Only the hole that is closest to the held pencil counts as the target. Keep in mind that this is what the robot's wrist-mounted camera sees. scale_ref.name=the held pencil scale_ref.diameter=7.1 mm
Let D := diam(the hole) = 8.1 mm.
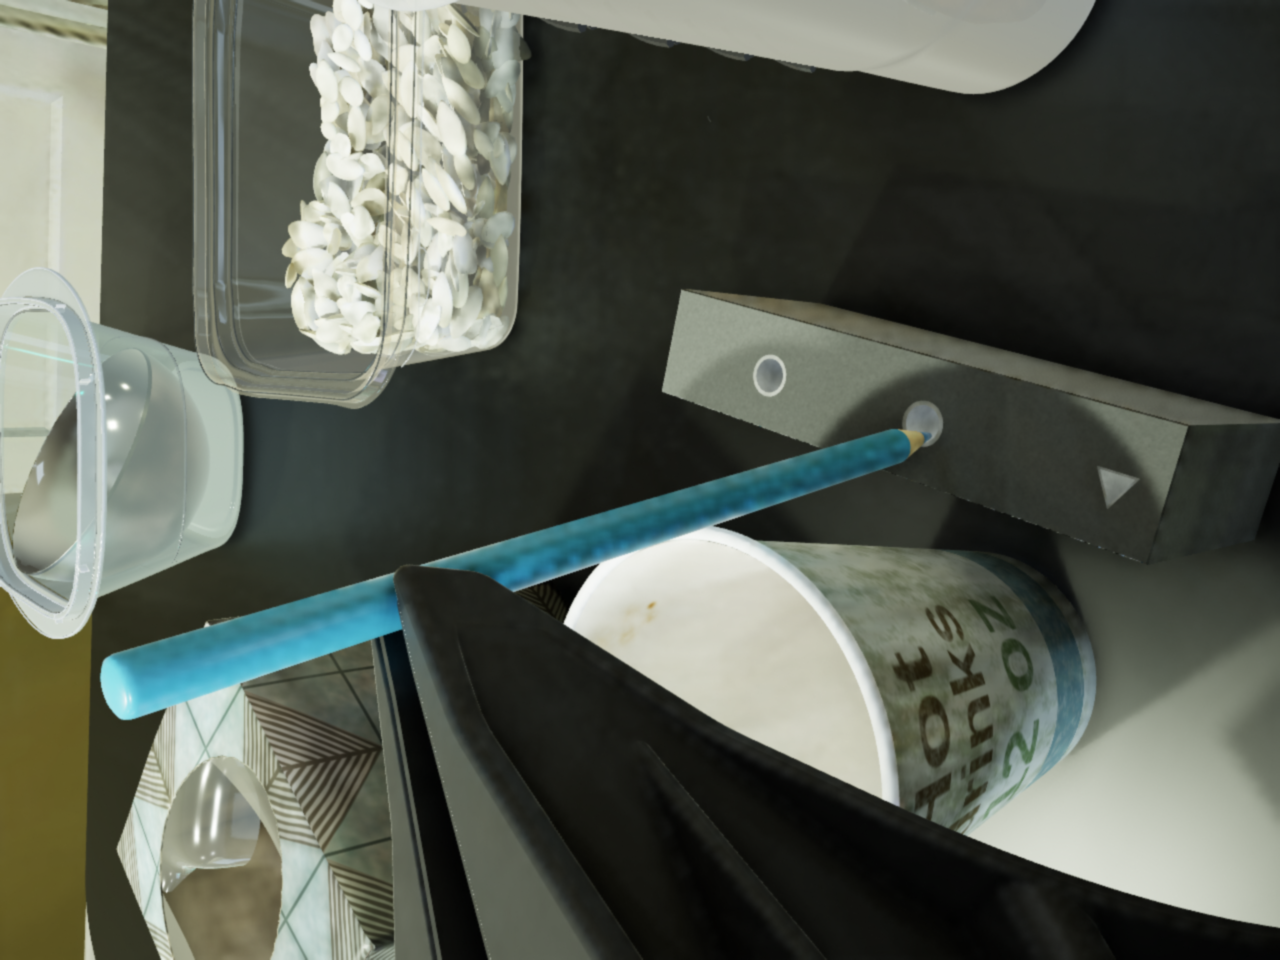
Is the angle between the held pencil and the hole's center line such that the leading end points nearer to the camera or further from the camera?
further
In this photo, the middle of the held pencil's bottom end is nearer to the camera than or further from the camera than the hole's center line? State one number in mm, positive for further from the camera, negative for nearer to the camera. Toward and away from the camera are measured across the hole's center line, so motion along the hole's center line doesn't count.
-3.2
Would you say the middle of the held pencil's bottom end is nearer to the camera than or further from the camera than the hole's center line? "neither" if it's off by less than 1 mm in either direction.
nearer
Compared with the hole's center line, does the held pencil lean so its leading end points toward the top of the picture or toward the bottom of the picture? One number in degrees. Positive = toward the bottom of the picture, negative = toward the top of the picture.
-7.8
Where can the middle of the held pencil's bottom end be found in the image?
(929, 435)
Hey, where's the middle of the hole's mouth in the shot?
(922, 423)
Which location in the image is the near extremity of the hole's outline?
(939, 423)
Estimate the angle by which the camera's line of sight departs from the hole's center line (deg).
31.3
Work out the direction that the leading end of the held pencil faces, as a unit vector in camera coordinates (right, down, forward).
[0.66, -0.18, 0.73]
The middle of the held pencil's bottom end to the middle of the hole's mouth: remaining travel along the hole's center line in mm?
2.4 mm
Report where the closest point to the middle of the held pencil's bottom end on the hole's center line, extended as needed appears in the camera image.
(916, 423)
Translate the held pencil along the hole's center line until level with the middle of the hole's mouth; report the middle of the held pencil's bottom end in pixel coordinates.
(935, 435)
